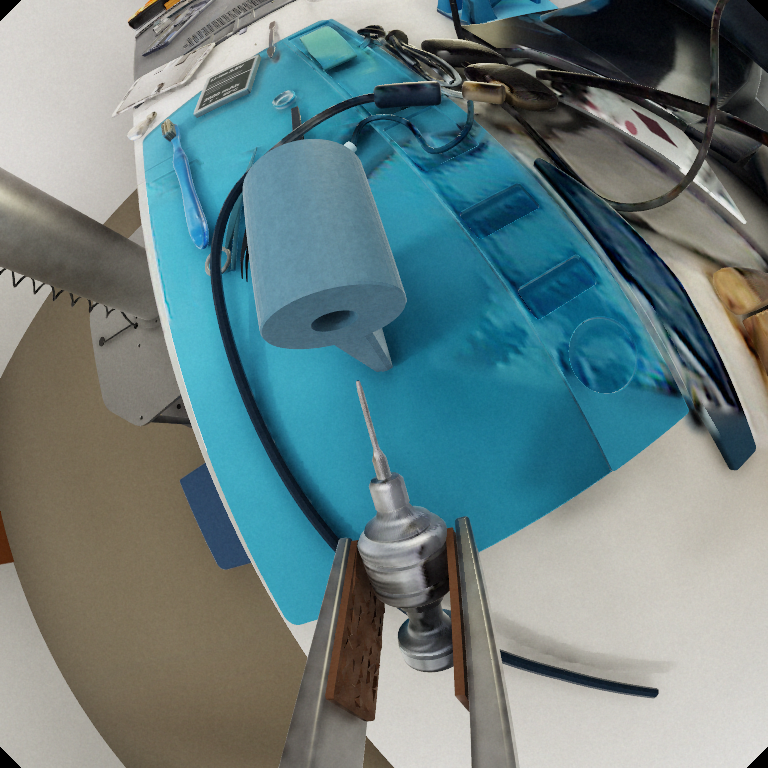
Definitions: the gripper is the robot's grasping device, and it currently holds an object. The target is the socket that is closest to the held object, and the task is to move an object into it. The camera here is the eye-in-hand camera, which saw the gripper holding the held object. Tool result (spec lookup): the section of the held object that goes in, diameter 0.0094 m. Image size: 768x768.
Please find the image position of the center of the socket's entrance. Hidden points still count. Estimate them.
[334, 321]
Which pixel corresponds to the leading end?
[357, 380]
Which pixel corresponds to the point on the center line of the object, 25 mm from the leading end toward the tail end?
[383, 473]
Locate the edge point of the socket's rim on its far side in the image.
[337, 329]
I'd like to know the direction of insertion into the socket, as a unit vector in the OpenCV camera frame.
[-0.26, -0.95, 0.18]
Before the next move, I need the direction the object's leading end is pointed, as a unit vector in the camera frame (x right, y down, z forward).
[-0.26, -0.96, -0.06]
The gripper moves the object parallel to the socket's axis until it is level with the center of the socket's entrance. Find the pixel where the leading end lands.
[343, 324]
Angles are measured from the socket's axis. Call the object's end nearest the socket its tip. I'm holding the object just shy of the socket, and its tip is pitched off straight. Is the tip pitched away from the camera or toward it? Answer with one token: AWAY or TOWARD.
TOWARD
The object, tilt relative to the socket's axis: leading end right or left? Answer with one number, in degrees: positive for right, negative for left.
-1.0
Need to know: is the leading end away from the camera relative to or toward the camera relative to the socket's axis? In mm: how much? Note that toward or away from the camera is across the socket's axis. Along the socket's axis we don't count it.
3.6 mm away
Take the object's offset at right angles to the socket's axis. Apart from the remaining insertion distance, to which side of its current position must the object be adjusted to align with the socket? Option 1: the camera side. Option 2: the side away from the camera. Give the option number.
1
